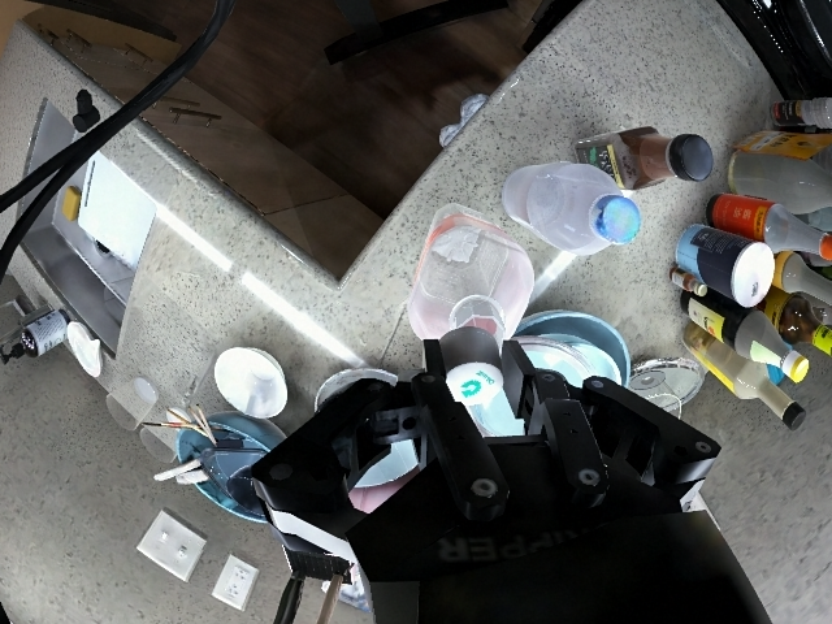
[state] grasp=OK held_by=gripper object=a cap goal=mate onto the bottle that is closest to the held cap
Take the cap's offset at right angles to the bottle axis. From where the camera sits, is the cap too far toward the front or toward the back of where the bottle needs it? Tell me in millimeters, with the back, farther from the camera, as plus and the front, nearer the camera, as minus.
+2.4 mm

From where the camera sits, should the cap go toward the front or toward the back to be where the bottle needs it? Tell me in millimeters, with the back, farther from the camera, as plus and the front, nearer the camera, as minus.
-2.4 mm

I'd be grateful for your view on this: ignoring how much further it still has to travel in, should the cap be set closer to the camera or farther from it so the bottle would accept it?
closer

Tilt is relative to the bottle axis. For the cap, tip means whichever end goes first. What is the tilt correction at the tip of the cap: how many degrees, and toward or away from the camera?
14.8° away from the camera

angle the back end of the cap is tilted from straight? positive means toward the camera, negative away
-14.8°

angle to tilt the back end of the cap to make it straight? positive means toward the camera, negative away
+14.8°

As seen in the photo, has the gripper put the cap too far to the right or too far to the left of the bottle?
It has put it too far to the left.
